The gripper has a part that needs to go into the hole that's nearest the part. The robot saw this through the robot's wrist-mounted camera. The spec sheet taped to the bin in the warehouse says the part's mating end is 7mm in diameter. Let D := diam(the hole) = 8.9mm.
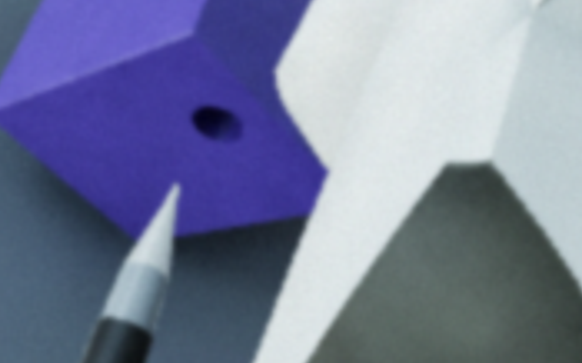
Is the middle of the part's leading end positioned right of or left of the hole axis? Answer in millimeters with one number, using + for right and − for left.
-2.6
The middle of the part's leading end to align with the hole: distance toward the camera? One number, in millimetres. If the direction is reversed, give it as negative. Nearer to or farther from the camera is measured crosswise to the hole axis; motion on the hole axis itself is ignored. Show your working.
Leading end at (177, 186), hole at (217, 124)
Gap along the axis ≈ 17.2 mm
Pushed straight in, it lands at (211, 97)
Its miss has a component of 22.9 px toward the camera
Scale that way ≈ 3.68 px/mm
Offset = 22.9 / 3.68 = 6.2 mm
Answer: -6.2
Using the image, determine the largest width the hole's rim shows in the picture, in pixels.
55 px
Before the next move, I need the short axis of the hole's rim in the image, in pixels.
32 px
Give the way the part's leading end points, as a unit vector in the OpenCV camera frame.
[0.33, -0.83, 0.44]
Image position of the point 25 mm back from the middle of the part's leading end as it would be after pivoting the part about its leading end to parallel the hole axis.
(120, 334)
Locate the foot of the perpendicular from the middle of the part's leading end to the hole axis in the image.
(185, 211)
